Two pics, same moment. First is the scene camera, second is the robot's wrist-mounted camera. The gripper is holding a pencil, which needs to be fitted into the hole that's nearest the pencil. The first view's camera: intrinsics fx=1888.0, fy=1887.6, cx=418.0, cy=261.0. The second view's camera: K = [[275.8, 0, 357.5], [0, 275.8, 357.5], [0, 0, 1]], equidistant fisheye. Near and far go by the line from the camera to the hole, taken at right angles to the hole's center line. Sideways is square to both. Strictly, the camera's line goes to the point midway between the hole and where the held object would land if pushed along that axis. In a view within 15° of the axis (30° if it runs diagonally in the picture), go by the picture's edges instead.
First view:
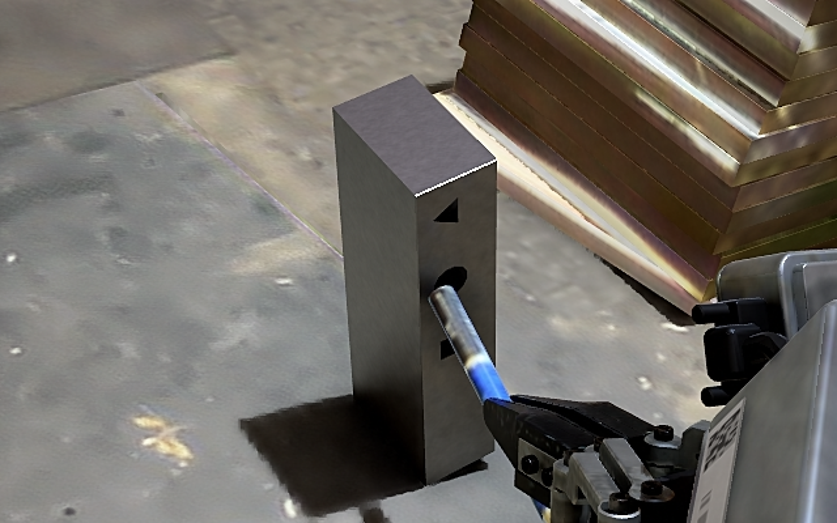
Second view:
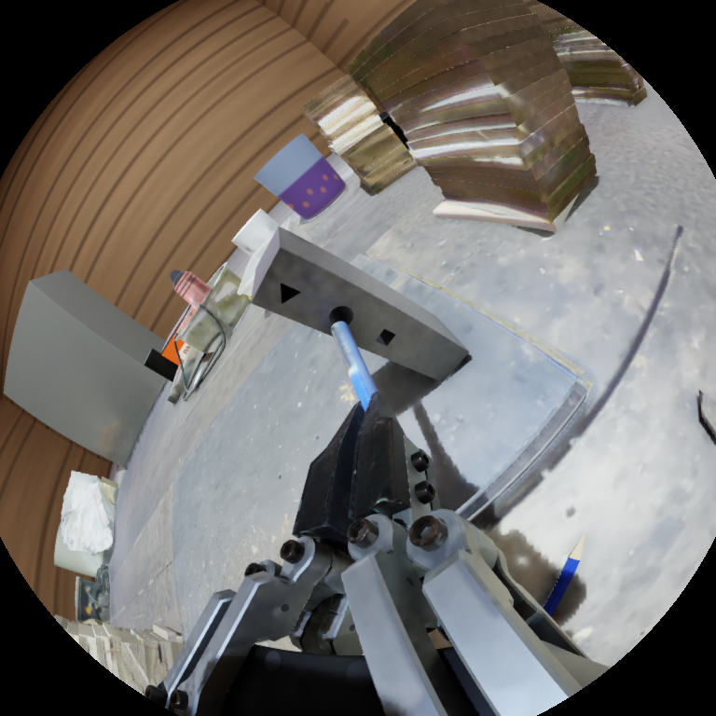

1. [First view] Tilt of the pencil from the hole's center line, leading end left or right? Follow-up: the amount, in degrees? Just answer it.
Right, 12.8°

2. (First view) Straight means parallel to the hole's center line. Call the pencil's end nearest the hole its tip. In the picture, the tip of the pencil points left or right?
right

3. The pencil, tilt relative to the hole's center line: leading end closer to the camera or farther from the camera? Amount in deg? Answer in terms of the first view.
Closer, 6.5°

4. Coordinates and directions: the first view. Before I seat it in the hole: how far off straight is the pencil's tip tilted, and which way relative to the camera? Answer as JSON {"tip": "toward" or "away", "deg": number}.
{"tip": "toward", "deg": 6.5}
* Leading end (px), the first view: x=440, y=294
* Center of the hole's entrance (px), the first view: x=450, y=282
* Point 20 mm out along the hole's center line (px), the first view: x=487, y=321
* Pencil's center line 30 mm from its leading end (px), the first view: x=481, y=372
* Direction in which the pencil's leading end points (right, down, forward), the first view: [-0.40, -0.77, 0.50]
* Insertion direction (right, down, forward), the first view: [-0.53, -0.59, 0.61]
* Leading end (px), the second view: x=338, y=327
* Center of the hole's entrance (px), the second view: x=341, y=317
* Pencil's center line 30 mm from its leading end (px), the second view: x=360, y=376
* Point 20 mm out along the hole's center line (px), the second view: x=351, y=340
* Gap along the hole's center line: 2 mm
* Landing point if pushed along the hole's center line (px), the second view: x=338, y=325
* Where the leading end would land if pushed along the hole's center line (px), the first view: x=437, y=290
